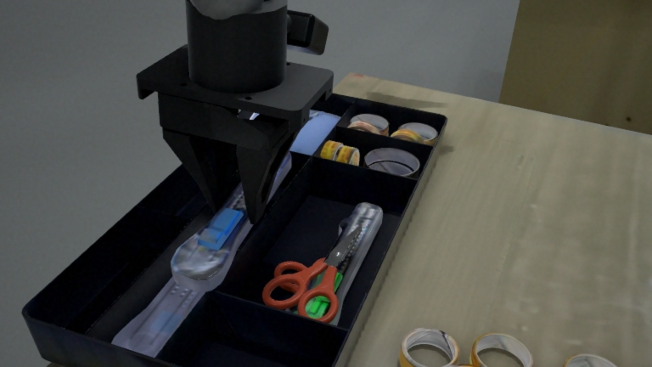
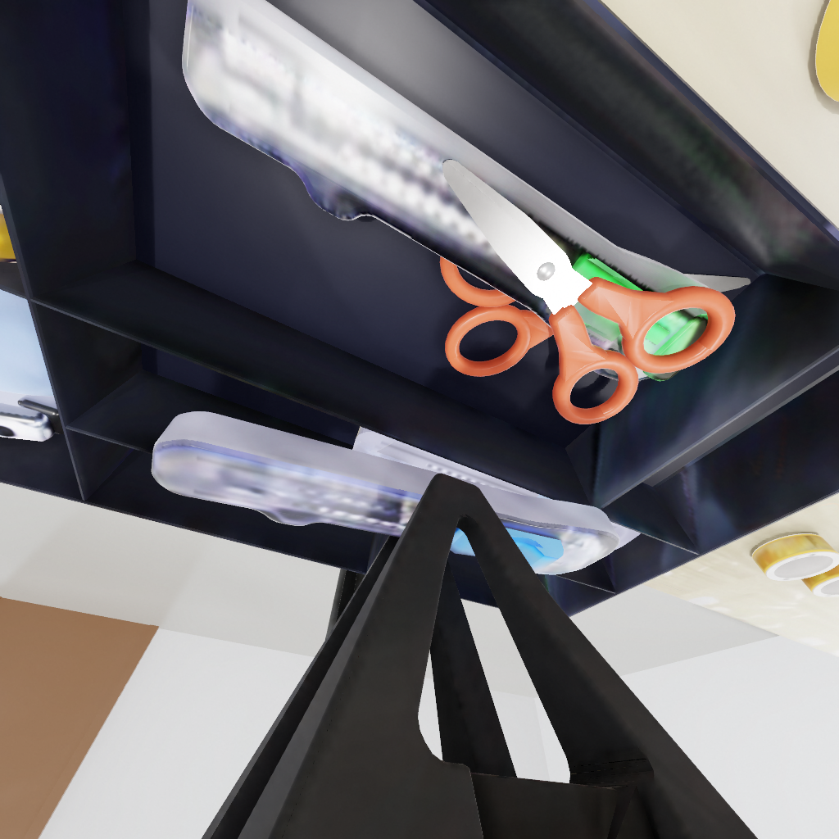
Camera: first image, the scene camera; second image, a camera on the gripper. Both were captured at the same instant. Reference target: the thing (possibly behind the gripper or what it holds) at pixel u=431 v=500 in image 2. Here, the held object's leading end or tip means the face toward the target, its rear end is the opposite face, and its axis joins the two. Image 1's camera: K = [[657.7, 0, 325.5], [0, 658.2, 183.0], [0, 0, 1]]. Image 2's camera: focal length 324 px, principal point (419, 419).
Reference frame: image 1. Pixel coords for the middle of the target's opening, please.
(220, 228)

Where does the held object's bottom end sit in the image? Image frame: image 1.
(236, 214)

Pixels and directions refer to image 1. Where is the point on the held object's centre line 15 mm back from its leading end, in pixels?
(235, 197)

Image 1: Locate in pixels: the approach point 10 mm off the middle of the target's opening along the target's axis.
(219, 216)

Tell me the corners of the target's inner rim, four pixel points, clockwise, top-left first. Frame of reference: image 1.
(262, 145), (311, 156), (154, 359), (84, 335)

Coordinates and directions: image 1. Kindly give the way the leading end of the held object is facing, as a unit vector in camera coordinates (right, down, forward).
[-0.03, 0.79, 0.62]

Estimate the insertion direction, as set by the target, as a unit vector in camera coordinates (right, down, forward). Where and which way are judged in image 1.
[-0.05, 0.84, 0.54]

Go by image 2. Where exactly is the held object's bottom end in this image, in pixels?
(423, 502)

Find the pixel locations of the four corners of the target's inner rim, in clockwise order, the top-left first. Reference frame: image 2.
(32, 301), (697, 553), (615, 592), (65, 426)

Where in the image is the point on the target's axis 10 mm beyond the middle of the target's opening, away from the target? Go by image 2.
(431, 524)

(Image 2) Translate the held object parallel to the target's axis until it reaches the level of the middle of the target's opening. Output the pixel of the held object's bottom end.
(424, 480)

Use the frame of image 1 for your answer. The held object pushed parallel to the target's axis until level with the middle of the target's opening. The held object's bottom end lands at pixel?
(236, 225)

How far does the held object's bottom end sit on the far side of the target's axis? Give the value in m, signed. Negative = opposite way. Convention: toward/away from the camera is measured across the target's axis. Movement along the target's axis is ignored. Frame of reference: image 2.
-0.011

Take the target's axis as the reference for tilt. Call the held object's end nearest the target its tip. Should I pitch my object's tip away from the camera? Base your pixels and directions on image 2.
Yes.

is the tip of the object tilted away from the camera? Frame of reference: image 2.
no

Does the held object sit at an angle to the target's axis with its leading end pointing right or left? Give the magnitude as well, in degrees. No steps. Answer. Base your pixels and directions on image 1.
Right, 2 degrees

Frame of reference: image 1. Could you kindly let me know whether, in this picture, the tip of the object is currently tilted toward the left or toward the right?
The tip is tilted toward the right.
